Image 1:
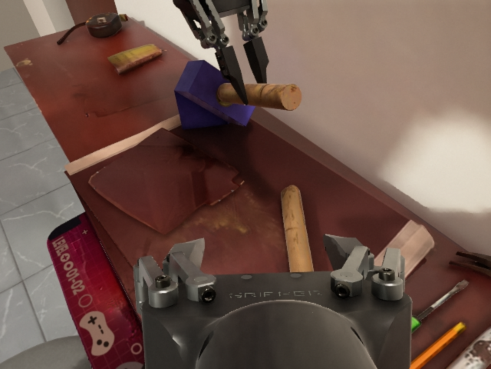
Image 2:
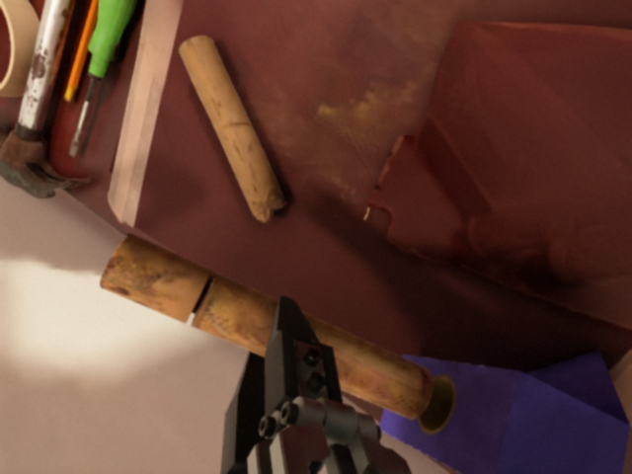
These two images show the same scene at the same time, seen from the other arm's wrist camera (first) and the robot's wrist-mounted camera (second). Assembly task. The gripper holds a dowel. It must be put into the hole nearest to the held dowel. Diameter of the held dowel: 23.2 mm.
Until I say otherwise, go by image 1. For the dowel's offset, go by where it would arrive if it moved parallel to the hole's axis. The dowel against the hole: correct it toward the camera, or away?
away

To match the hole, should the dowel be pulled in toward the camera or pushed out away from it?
Pushed out

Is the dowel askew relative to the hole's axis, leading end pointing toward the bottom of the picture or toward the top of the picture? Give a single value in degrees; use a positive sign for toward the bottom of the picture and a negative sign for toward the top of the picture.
+1

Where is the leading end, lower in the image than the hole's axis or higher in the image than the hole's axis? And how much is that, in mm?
Higher, 3 mm

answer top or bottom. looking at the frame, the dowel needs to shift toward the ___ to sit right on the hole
bottom

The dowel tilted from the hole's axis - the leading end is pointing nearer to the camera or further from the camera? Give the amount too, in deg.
0°
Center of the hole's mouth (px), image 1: (225, 95)
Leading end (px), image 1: (225, 92)
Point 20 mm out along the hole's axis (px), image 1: (232, 96)
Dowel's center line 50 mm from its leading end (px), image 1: (244, 94)
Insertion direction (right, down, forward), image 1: [-0.48, -0.27, 0.84]
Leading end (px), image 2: (417, 393)
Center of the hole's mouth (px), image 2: (435, 403)
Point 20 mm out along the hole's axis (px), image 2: (400, 387)
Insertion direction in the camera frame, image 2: [0.87, 0.45, 0.19]
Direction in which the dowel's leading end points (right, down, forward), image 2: [0.87, 0.44, 0.21]
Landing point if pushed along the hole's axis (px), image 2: (447, 406)
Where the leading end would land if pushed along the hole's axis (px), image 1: (220, 92)
